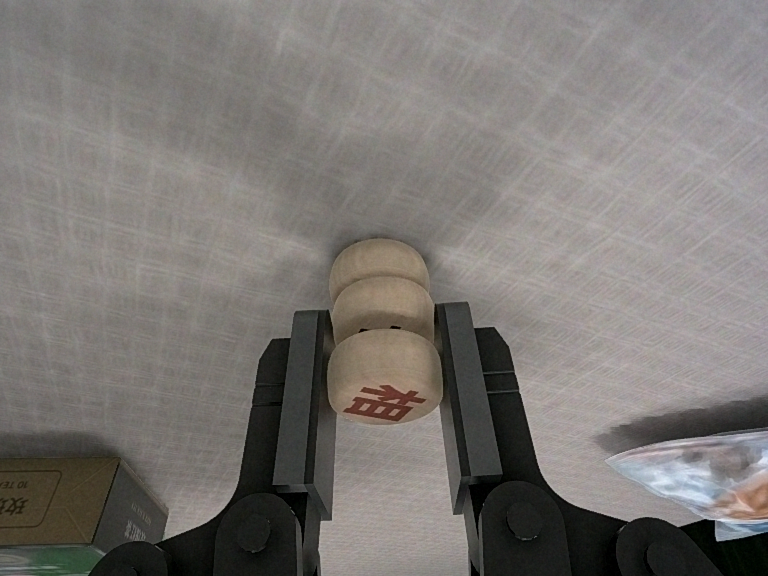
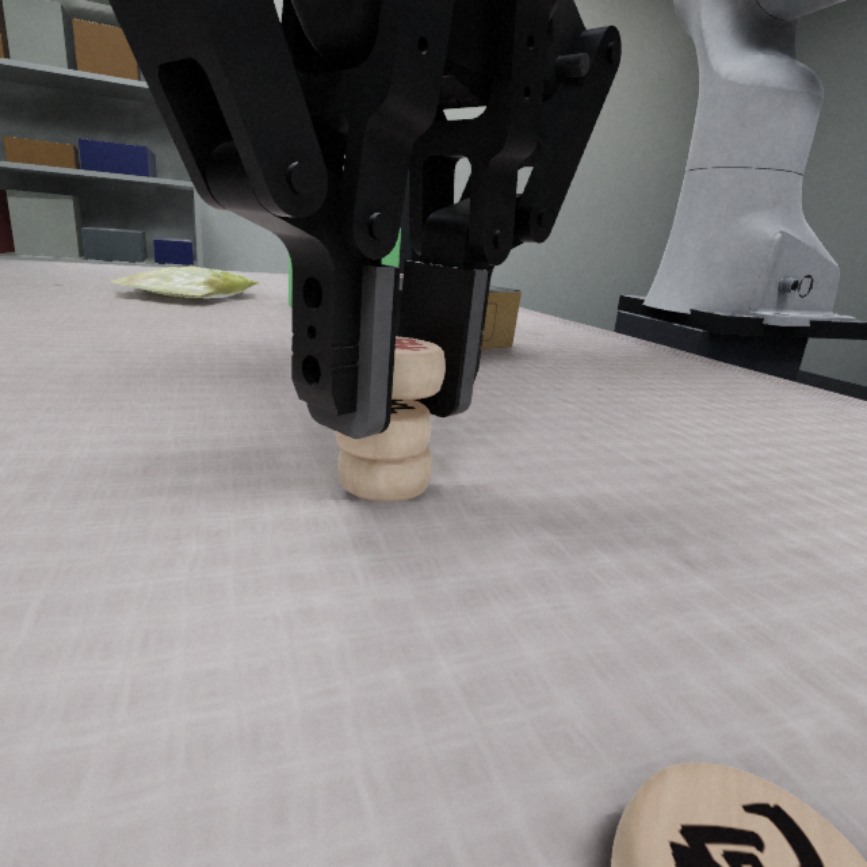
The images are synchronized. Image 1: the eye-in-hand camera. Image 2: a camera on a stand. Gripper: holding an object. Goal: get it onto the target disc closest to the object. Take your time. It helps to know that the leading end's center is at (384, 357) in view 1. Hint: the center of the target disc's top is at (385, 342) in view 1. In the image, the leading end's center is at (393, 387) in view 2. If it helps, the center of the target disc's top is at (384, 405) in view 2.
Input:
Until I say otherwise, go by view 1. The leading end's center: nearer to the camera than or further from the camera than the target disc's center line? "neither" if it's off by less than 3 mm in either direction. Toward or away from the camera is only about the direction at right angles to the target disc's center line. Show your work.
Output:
View 1: leading end at (384, 357), target disc at (385, 342)
View 2: leading end at (393, 387), target disc at (384, 405)
Let g be the gap along the axis, d the offset away from view 1's camera, and s the offset to the right in view 1
s ≈ -0.4 mm
In view 1 it looks 3.1 mm out along the axis: 0.84 g + 0.54 d = 3.1
In view 2 it looks 1.9 mm across the axis (right is positive): -0.68 d - 0.73 s = 1.9
Solving: g = 5.2 mm, d = -2.4 mm
=> neither

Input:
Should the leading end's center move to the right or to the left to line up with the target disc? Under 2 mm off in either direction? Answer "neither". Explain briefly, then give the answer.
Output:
Leading end at (384, 357), target disc at (385, 342)
Gap along the axis ≈ 5.3 mm
Pushed straight on, it lands at (383, 336)
Its miss has a component of 1.6 px to the left
Scale that way ≈ 4.45 px/mm
Offset = 1.6 / 4.45 = 0.4 mm
=> neither

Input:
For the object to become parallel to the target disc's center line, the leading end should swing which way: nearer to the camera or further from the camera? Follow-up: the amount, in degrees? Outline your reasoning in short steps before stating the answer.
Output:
Leading end at (384, 357)
10 mm back along its center line: (385, 399)
If it were straight, that would be at (385, 399)
The difference has a component of 0.4 px nearer to the camera
At about 2.23 px/mm, that's 0.4 / 2.23 = 0.2 mm
Its rear end leans asin(0.2 / 10) = 1° that way, so its leading end points further from the camera
=> 1° nearer
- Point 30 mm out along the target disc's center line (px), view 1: (391, 477)
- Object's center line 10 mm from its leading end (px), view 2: (396, 347)
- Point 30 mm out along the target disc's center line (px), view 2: (391, 283)
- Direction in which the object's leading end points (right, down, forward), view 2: [-0.09, 0.94, 0.34]
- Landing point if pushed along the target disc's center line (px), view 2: (392, 407)
